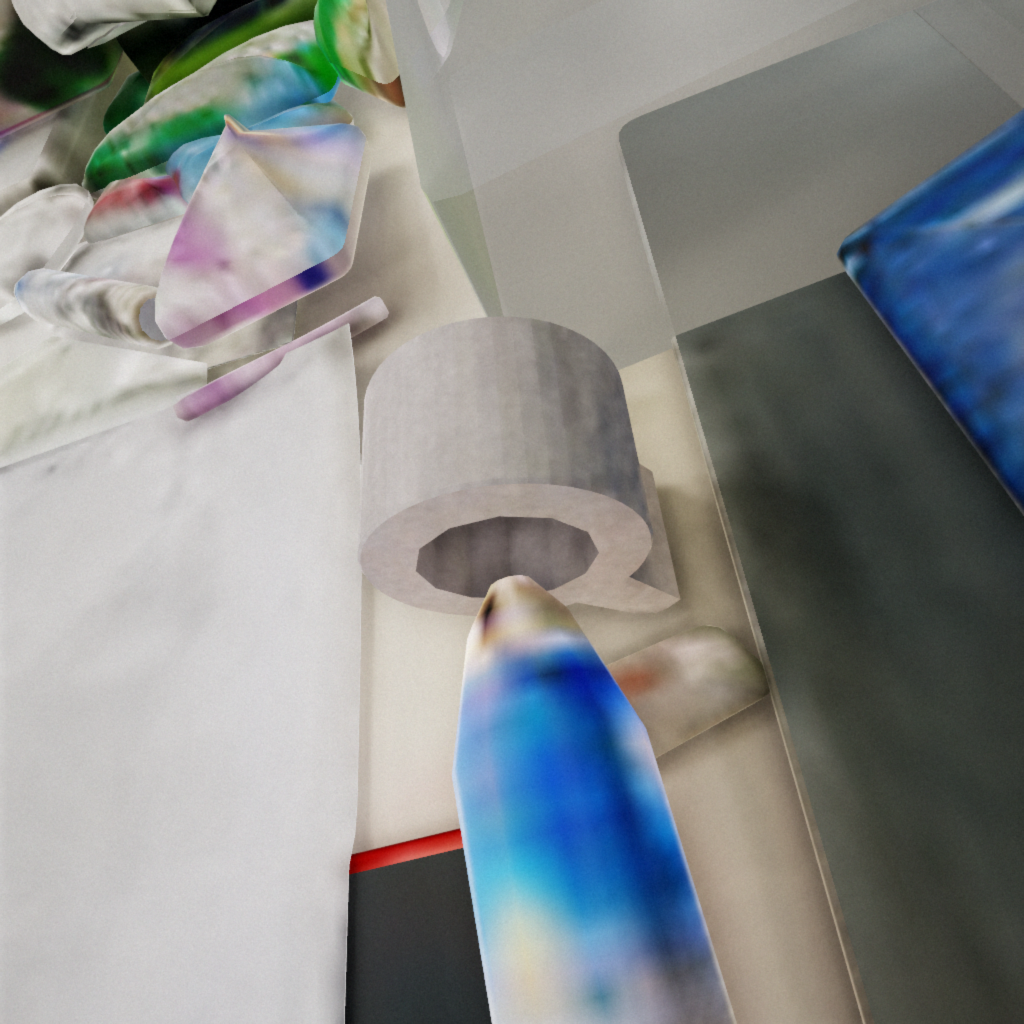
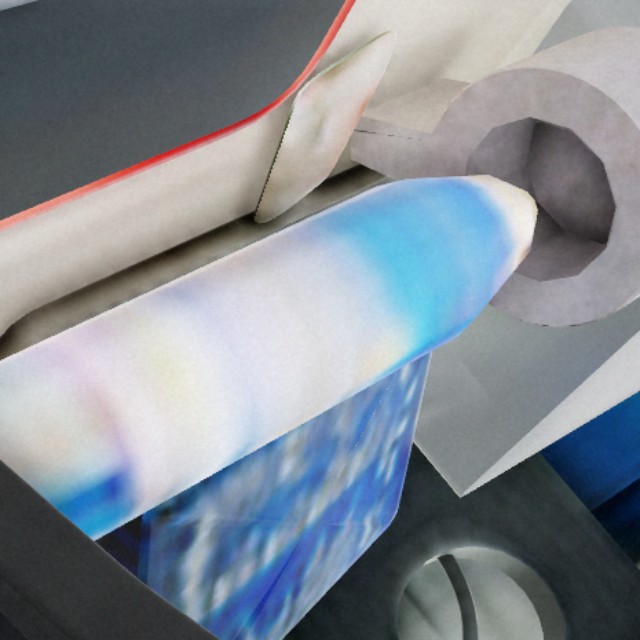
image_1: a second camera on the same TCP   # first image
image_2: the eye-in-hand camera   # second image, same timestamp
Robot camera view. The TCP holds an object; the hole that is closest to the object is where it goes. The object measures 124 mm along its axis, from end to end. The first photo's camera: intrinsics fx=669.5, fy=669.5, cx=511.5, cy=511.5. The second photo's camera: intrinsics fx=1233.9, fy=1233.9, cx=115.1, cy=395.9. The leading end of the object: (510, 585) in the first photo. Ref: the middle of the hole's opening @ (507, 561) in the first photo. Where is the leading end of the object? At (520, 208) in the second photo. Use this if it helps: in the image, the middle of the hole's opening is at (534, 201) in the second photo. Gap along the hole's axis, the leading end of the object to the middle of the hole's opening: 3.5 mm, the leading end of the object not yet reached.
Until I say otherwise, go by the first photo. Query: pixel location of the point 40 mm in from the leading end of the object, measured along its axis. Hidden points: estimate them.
(588, 918)
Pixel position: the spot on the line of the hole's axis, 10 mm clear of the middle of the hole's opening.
(512, 629)
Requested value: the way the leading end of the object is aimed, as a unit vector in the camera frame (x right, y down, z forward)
[-0.21, -0.85, 0.49]
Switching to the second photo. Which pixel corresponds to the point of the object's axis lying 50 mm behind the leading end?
(272, 335)
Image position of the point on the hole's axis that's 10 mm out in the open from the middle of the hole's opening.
(497, 221)
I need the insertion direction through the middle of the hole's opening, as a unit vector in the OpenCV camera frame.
[0.73, -0.38, 0.56]
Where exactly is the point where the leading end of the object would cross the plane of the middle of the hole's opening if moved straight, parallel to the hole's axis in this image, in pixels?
(533, 201)
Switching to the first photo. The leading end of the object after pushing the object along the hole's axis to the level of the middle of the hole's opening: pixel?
(508, 562)
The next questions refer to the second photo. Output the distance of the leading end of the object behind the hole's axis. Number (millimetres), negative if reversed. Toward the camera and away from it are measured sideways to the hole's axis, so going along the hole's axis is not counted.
0
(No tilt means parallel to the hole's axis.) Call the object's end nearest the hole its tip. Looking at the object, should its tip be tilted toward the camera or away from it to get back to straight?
away
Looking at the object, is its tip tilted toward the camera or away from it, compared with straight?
toward
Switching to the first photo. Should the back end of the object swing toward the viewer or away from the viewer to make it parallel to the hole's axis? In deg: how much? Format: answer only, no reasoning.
toward, 1 degree
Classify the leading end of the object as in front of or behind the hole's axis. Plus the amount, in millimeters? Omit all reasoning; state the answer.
0 mm
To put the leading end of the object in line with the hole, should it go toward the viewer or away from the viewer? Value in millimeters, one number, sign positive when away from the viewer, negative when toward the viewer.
0
